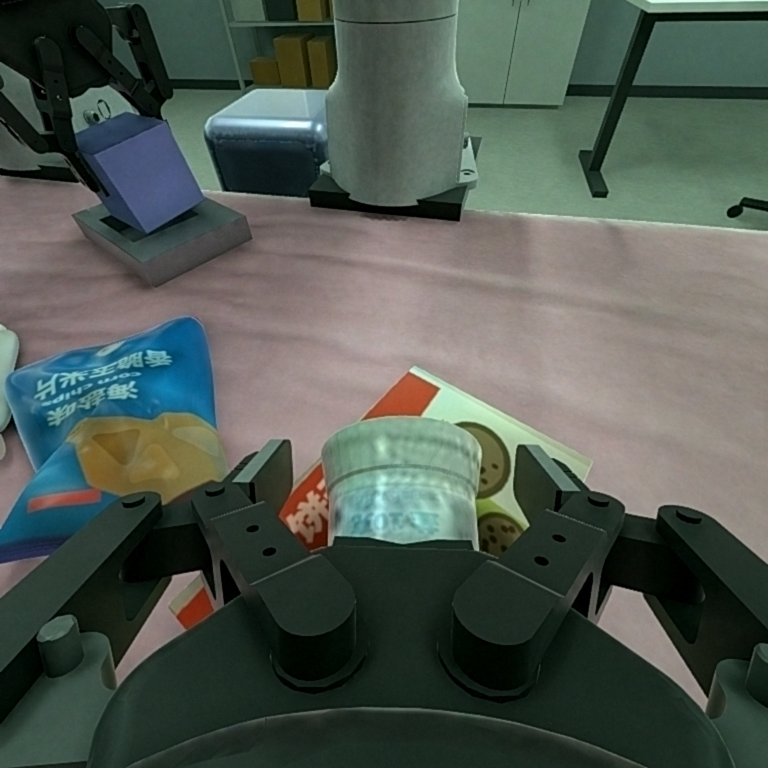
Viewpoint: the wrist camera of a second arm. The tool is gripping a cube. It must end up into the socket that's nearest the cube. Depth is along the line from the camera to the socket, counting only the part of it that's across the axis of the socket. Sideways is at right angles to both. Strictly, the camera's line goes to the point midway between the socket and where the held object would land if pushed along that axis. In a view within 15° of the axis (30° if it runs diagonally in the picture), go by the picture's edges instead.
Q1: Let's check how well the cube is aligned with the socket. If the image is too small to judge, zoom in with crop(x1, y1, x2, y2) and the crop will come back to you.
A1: crop(50, 90, 280, 320)
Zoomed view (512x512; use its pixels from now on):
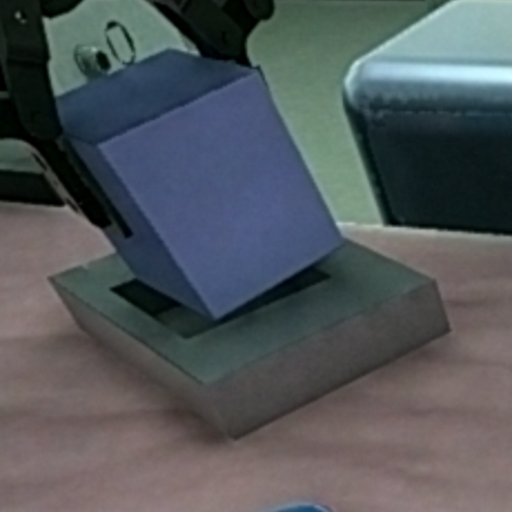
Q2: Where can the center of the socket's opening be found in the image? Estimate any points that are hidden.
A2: (220, 282)
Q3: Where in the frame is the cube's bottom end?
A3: (241, 262)
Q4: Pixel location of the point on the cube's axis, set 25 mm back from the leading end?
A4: (205, 204)
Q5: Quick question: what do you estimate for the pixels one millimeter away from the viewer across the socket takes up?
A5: 1.0
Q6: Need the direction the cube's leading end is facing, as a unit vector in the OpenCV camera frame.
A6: [0.13, 0.59, 0.79]
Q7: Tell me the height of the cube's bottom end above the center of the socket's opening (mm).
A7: 6.3
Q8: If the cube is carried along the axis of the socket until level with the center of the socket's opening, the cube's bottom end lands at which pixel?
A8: (248, 276)
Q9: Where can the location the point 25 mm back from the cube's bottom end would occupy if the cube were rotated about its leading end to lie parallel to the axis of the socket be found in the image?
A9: (213, 202)
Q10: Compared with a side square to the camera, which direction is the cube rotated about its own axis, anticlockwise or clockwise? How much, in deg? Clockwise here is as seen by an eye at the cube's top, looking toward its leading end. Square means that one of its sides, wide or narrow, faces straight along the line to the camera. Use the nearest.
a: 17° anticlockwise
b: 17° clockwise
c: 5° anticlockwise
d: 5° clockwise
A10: a
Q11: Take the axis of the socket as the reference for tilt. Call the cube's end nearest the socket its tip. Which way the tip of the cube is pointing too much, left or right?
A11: It points too much to the right.
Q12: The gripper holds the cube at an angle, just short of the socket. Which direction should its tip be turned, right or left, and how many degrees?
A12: Left, 7 degrees
